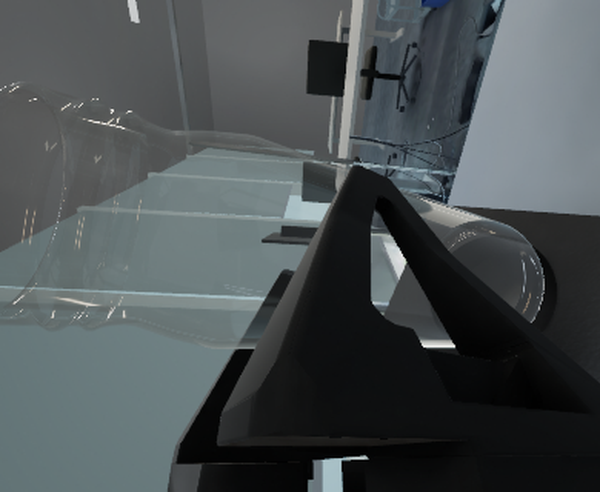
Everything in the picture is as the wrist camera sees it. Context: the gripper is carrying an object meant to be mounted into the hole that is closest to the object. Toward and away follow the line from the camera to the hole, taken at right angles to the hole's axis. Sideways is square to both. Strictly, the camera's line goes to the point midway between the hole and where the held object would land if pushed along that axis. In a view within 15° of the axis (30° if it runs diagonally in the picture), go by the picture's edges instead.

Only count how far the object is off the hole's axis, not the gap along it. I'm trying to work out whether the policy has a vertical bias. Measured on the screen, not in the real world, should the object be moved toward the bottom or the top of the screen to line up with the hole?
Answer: Bottom
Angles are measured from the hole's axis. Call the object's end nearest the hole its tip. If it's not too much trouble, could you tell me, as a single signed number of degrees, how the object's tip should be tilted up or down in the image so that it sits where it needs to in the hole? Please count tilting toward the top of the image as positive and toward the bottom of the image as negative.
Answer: -12.4°
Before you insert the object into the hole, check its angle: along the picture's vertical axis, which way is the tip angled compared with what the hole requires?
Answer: Up
